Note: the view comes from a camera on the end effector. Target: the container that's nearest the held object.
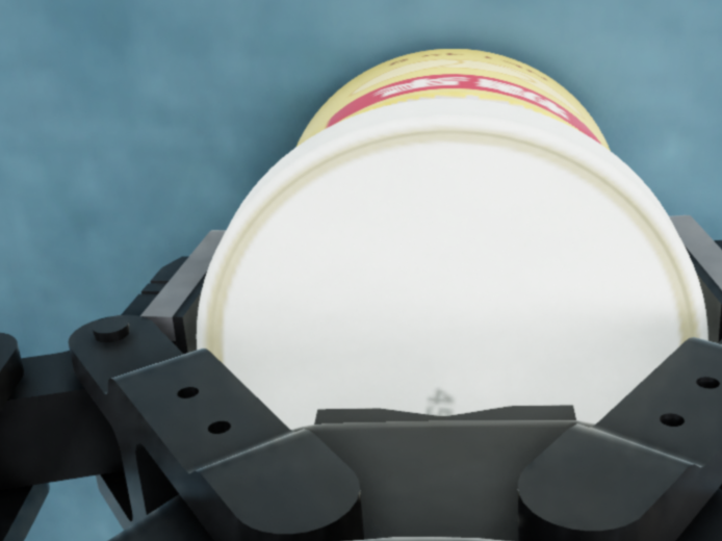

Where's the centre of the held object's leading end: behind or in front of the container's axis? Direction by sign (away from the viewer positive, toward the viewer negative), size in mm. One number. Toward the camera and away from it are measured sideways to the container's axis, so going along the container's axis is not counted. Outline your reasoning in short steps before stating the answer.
Leading end at (447, 333), container at (450, 292)
Gap along the axis ≈ 21.2 mm
Pushed straight on, it lands at (447, 276)
Its miss has a component of 16.4 px toward the viewer
Scale that way ≈ 5.13 px/mm
Offset = 16.4 / 5.13 = 3.2 mm
Answer: -3.2
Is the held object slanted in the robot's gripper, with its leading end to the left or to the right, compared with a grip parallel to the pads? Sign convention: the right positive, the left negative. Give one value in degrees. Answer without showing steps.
0
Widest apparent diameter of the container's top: 409 px
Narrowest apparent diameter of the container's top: 365 px
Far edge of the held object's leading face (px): (448, 528)
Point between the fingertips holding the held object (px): (448, 263)
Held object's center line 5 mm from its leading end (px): (447, 349)
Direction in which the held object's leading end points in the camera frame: [0.07, -0.40, 0.91]
